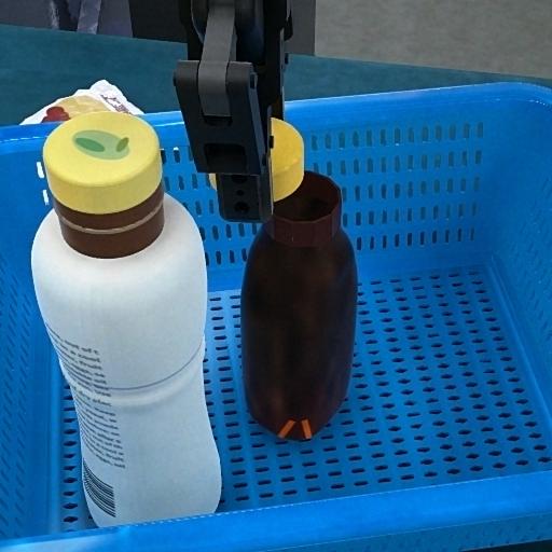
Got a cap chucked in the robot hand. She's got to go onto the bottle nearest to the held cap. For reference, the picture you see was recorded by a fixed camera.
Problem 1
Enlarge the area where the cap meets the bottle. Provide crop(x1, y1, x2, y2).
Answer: crop(110, 70, 400, 360)
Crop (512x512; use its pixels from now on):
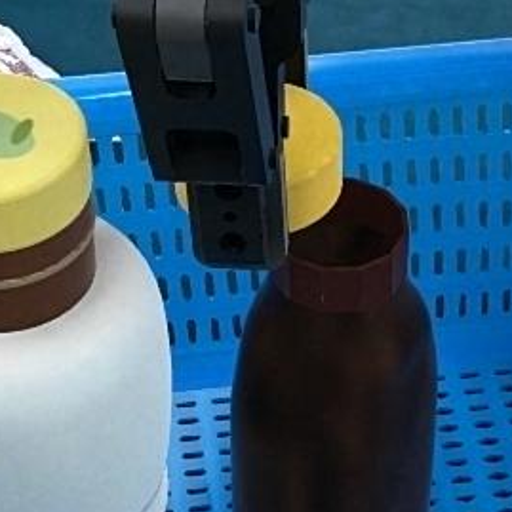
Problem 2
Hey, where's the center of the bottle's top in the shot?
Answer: (338, 223)
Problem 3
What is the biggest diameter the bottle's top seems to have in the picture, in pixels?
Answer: 142 px
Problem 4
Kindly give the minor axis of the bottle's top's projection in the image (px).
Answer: 94 px
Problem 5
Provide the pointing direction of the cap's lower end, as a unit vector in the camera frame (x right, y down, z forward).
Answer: [0.02, 0.70, 0.72]
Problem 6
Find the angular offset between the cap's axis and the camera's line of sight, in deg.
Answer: 50°
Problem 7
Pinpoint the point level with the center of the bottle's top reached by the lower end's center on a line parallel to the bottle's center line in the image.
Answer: (259, 204)
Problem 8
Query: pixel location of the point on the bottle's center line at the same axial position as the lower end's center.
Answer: (338, 200)
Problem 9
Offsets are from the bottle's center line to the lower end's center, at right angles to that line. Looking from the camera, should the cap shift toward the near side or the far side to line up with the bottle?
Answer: Near side
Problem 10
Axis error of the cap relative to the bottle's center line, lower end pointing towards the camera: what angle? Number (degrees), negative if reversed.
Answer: 0
